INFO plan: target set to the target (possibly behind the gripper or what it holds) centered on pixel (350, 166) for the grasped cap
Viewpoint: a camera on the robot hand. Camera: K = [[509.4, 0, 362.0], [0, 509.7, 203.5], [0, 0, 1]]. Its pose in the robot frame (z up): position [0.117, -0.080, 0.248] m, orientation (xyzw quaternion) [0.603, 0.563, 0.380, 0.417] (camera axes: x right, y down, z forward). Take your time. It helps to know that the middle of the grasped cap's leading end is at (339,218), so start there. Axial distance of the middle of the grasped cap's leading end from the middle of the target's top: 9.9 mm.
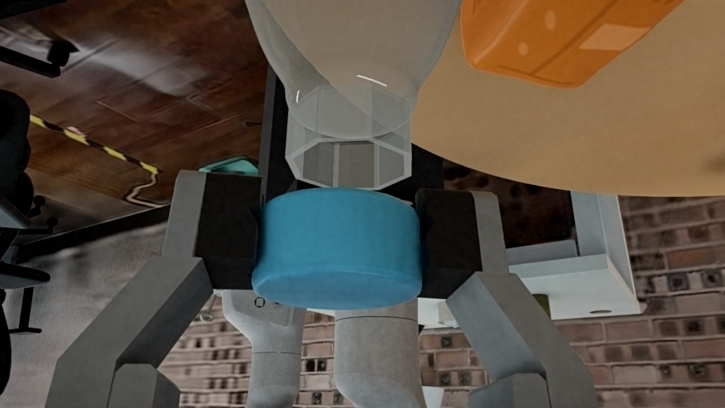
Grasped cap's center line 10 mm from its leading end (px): (337,268)
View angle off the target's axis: 65°
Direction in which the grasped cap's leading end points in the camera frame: [0.00, -0.92, 0.39]
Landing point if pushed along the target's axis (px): (340,171)
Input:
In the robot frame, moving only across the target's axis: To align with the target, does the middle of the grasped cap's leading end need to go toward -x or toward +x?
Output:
-x
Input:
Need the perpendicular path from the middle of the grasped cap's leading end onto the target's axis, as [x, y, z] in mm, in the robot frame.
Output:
[-2.2, 2.3, 0.0]
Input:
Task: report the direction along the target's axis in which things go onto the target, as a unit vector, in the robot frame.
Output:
[0.00, 0.00, -1.00]
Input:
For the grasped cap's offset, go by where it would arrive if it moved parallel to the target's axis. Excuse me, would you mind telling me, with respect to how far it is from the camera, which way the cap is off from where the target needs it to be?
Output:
Too far from the camera
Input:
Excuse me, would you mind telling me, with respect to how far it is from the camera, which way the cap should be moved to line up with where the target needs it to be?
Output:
Nearer the camera
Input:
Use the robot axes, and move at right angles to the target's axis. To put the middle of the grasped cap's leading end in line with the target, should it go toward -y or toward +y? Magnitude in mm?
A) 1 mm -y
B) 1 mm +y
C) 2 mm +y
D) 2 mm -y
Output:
C
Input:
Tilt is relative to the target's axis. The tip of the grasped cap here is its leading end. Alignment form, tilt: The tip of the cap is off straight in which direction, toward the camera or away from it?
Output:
The tip is off straight by 2° away from the camera.
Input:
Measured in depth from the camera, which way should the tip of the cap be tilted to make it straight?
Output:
Toward the camera
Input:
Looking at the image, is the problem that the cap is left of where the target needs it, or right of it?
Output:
It's left of it.
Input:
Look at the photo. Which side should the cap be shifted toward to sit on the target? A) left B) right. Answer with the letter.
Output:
B
